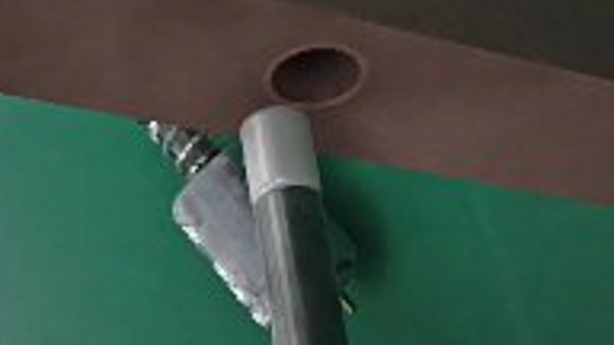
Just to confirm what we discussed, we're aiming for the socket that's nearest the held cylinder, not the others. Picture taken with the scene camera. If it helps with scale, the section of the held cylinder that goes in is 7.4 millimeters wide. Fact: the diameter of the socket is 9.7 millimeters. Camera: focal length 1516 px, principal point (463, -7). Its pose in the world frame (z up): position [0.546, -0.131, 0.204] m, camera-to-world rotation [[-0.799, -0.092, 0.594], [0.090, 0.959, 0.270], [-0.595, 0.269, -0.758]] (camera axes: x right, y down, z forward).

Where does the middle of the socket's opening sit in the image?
(315, 76)
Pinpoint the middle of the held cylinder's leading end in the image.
(274, 121)
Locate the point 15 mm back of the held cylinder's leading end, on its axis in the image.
(294, 243)
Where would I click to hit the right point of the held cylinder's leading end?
(308, 115)
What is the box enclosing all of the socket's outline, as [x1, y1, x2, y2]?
[271, 48, 359, 103]
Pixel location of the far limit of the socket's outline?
(319, 102)
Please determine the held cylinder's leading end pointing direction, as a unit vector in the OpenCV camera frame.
[-0.21, -0.79, 0.58]
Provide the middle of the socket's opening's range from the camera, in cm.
16.5 cm
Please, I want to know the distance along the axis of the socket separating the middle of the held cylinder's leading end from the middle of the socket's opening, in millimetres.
2.6
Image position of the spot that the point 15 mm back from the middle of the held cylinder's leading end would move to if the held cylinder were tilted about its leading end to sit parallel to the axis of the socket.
(290, 240)
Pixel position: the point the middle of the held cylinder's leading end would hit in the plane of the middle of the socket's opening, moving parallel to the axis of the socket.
(271, 101)
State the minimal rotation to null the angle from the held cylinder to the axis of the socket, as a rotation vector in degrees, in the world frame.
[3, 1, 2]
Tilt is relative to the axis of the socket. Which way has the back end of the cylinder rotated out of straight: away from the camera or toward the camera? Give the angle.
Away from the camera, 3°
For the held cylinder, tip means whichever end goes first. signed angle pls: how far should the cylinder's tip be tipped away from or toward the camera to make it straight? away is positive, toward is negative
+3°
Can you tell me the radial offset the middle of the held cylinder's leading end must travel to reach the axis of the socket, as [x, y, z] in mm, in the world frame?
[-4.9, -2.8, -2.3]
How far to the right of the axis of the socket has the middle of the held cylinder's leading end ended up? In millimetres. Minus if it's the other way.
-5.2
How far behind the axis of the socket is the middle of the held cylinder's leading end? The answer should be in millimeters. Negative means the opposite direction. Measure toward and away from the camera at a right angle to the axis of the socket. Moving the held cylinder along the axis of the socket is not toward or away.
3.2
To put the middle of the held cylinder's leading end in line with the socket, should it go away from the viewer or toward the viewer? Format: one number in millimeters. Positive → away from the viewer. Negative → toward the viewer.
-3.2
